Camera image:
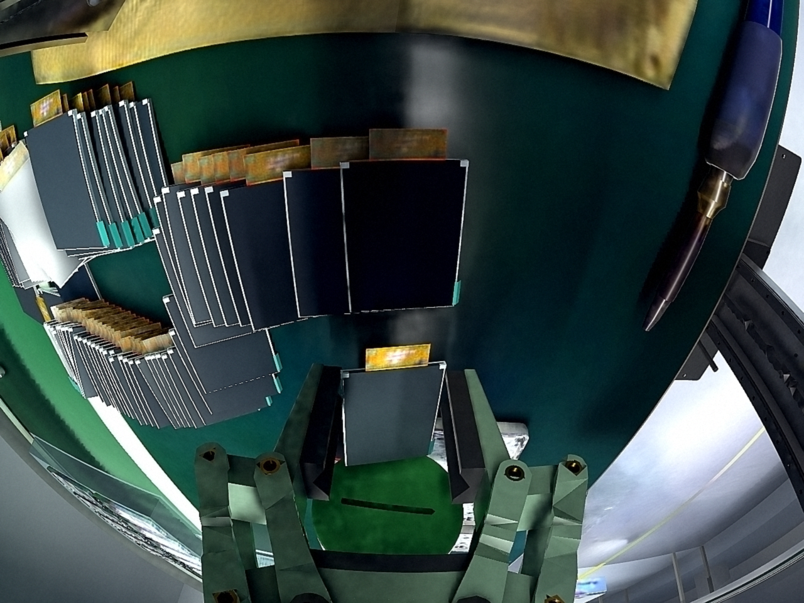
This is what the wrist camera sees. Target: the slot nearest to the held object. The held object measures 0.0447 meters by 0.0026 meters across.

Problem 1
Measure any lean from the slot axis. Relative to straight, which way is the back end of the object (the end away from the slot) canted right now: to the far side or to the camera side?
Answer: Far side
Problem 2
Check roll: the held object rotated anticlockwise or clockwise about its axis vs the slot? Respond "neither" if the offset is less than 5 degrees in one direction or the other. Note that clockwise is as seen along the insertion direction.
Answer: Anticlockwise
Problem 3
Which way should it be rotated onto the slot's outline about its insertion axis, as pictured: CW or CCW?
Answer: CW
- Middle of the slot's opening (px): (387, 507)
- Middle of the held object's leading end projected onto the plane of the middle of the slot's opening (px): (389, 466)
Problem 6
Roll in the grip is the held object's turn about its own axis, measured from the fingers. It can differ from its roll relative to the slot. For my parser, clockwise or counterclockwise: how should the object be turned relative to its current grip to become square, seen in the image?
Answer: clockwise
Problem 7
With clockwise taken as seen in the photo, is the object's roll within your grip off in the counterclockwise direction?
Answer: Yes
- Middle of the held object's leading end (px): (389, 460)
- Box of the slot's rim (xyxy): [341, 498, 435, 514]
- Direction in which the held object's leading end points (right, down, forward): [-0.06, 0.87, 0.48]
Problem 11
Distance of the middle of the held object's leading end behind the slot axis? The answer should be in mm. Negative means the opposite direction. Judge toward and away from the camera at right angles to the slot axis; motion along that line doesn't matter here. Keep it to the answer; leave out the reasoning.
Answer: 23.6
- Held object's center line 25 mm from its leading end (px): (391, 427)
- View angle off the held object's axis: 37 degrees
